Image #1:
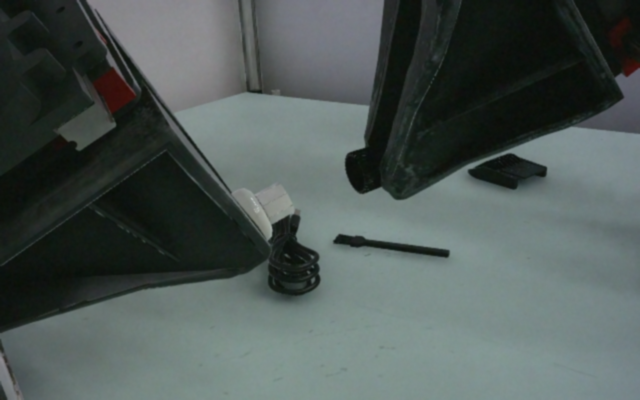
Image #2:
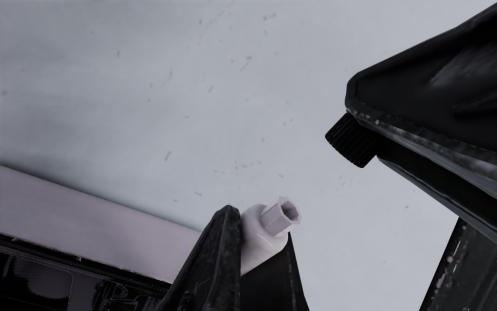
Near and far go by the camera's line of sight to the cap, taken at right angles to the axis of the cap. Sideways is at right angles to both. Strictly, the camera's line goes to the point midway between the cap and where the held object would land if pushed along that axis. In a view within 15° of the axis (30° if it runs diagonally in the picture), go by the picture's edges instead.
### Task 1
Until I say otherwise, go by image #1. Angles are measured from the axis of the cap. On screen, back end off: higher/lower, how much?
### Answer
Lower, 10°
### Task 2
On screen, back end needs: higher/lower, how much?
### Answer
Higher, 10°
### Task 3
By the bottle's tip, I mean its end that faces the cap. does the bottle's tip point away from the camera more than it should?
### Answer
no
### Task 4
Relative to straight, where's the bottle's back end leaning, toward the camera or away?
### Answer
It's leaning away from the camera.
